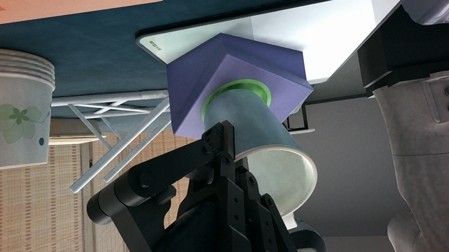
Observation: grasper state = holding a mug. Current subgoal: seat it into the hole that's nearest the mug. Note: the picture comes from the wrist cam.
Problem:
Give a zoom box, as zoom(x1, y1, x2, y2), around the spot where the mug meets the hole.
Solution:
zoom(130, 52, 330, 252)
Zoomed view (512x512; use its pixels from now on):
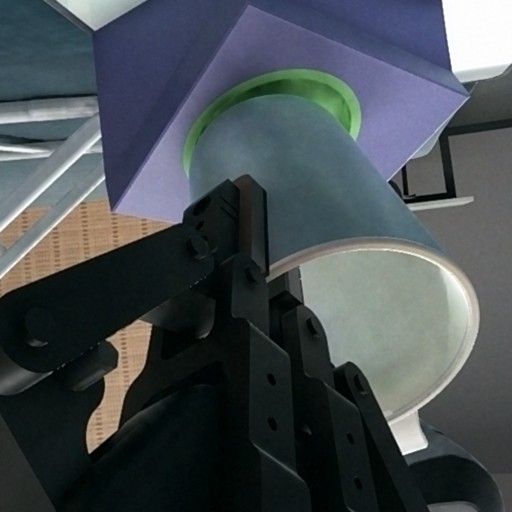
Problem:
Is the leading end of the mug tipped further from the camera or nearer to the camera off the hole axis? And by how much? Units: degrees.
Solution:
further, 17 degrees
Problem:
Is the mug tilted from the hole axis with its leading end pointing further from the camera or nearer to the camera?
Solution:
further
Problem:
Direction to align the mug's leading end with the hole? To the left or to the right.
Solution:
right
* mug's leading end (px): (269, 166)
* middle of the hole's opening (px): (273, 144)
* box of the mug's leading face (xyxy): [189, 93, 347, 231]
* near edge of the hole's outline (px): (250, 88)
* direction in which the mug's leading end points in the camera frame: [-0.16, -0.54, 0.82]
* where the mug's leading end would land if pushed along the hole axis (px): (262, 149)
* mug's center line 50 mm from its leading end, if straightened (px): (312, 267)
